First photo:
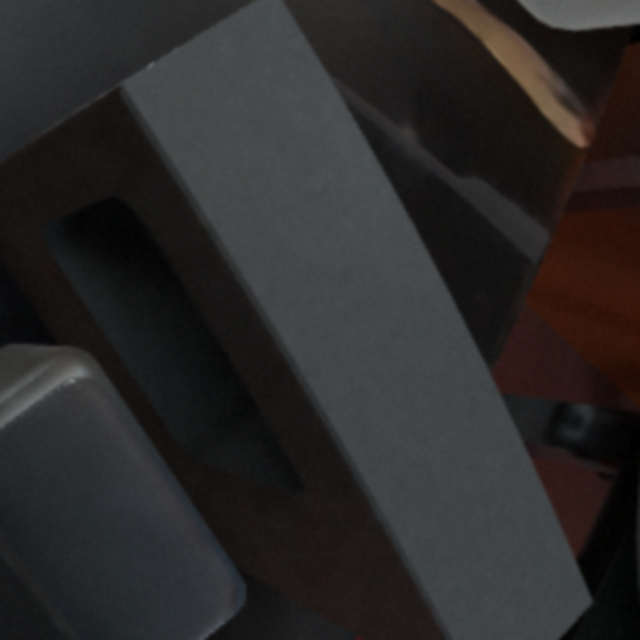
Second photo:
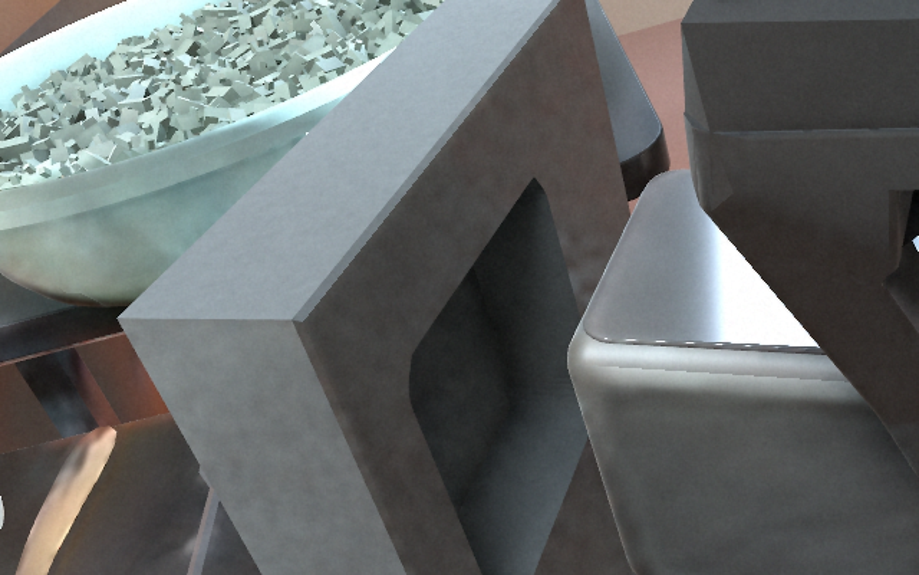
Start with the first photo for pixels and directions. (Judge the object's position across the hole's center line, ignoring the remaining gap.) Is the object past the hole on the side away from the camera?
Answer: Yes
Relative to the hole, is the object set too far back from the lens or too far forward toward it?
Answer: Too far back from the lens, 11 mm.
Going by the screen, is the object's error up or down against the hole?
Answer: The error is down on the screen.
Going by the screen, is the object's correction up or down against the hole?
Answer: The correction is up on the screen.
